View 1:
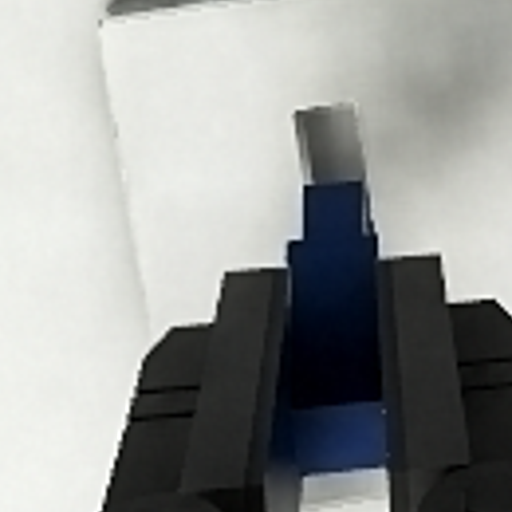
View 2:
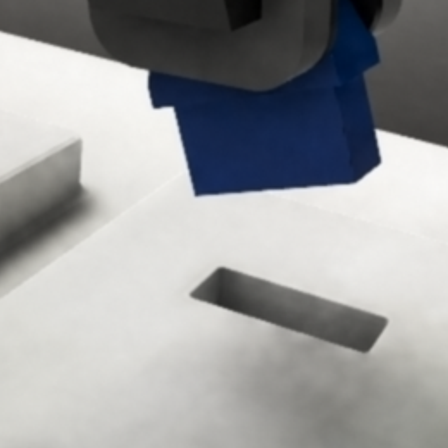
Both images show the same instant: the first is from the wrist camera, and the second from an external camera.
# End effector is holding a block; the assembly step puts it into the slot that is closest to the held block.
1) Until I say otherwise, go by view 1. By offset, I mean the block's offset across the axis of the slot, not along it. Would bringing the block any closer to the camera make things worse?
No
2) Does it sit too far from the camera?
Yes.
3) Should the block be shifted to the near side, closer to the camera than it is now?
Yes
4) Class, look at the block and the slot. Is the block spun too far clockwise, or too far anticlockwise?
clockwise
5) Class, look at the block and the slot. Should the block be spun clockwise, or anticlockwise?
anticlockwise
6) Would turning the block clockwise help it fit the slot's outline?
No.
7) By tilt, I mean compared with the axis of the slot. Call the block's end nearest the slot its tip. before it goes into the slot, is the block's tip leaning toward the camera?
yes
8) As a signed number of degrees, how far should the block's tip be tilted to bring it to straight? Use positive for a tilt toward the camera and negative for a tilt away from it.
-21.4°
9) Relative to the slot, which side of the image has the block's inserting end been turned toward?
Left
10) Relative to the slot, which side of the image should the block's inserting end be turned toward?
Right
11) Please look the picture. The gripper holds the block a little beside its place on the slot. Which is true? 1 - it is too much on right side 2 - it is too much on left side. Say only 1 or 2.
1
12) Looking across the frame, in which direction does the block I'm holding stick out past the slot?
To the right.
